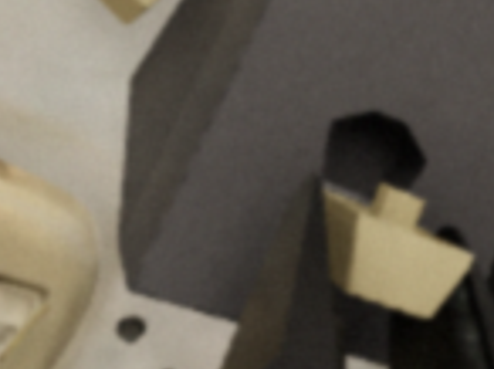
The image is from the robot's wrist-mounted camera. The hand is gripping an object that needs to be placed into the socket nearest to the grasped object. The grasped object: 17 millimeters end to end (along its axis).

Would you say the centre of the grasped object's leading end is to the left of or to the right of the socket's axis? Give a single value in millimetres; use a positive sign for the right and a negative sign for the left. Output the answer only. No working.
-7.8
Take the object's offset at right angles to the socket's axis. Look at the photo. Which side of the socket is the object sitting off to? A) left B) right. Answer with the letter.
A
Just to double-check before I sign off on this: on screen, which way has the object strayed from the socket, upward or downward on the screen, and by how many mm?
Downward, 5.6 mm
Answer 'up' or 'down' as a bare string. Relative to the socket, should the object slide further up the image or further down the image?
up
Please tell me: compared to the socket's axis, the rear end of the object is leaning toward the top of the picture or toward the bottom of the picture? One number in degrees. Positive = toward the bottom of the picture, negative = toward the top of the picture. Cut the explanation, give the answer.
-1
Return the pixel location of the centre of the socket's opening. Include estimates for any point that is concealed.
(373, 158)
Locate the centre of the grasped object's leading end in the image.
(359, 222)
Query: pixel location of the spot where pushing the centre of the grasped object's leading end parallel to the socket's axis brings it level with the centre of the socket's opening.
(327, 198)
